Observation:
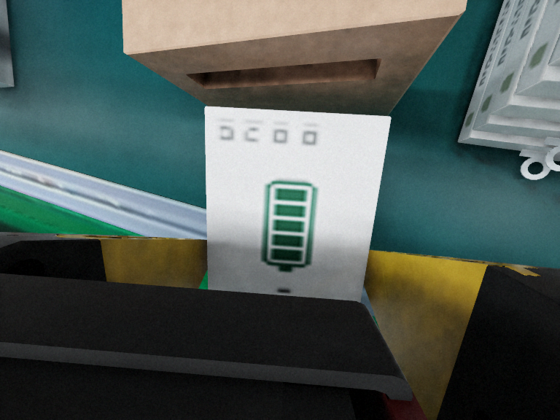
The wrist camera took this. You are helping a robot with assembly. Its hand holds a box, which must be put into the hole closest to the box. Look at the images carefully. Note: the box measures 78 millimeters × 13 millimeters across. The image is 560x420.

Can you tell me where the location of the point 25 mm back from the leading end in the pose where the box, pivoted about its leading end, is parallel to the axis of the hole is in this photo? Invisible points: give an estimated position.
[292, 171]
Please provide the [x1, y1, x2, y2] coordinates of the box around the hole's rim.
[185, 58, 382, 89]
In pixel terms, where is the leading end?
[296, 114]
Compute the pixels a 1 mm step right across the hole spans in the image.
2.4
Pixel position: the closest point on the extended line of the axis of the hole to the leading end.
[274, 110]
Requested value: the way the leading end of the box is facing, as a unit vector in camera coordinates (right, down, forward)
[0.06, -0.97, -0.22]
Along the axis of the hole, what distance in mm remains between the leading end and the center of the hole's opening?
14 mm
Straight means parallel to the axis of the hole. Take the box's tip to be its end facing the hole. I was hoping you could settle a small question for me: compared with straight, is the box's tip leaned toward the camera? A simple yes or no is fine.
Yes
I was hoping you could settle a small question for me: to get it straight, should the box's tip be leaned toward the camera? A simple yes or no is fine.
No
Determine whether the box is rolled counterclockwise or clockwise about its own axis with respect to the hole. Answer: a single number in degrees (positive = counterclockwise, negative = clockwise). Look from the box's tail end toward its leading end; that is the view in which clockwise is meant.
-13
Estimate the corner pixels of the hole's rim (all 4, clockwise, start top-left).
[185, 74], [382, 58], [374, 79], [205, 89]
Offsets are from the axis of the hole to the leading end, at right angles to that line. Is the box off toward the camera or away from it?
away
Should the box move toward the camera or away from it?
toward
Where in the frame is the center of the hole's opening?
[276, 76]
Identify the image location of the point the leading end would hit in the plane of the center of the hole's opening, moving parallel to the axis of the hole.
[298, 81]
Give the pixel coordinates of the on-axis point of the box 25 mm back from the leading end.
[292, 171]
